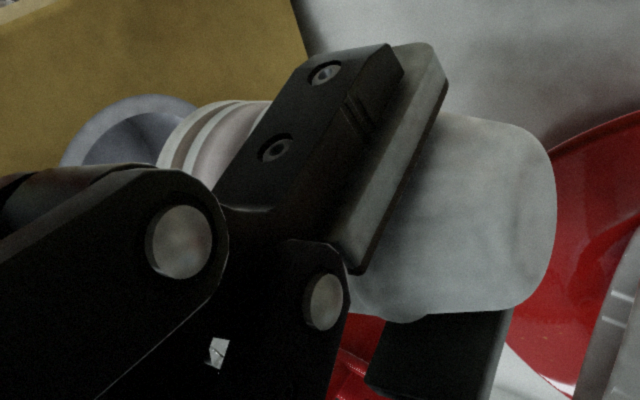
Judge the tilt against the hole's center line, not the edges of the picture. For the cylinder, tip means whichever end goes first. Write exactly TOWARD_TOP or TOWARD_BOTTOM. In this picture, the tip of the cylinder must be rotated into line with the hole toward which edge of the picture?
TOWARD_TOP

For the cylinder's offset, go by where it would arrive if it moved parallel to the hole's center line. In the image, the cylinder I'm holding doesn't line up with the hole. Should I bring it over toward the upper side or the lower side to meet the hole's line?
lower

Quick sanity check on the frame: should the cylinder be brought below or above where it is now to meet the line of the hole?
Below

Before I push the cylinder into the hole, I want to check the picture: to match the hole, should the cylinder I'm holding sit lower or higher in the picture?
lower
